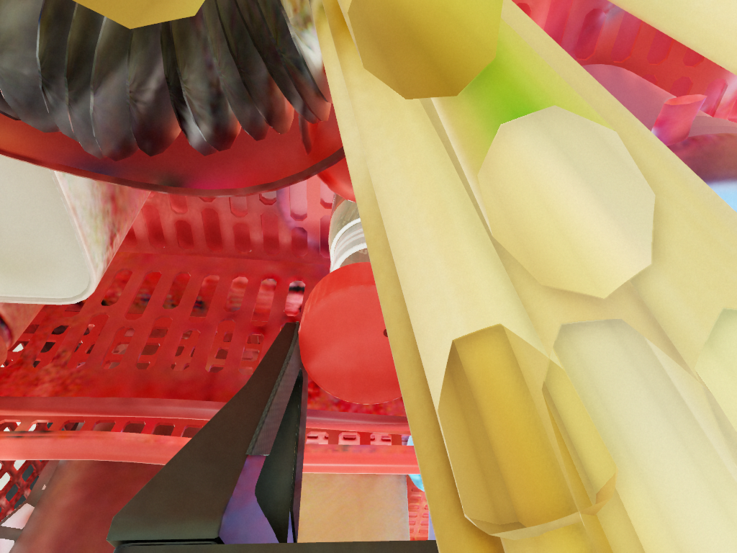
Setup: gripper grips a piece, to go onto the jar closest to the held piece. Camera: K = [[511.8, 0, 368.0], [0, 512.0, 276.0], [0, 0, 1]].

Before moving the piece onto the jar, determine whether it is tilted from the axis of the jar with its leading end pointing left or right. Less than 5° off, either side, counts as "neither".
neither
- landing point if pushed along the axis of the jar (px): (369, 281)
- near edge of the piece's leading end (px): (368, 261)
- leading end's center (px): (368, 322)
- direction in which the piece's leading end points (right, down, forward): [0.03, -0.37, 0.93]

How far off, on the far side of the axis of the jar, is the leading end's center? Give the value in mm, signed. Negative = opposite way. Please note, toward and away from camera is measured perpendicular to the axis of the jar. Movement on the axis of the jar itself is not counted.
-0.3
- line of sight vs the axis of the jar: 38°
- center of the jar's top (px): (378, 282)
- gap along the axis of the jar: 21.7 mm
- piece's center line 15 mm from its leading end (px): (366, 345)

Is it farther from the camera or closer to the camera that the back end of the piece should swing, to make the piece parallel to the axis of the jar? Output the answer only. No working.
farther
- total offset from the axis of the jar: 3.5 mm
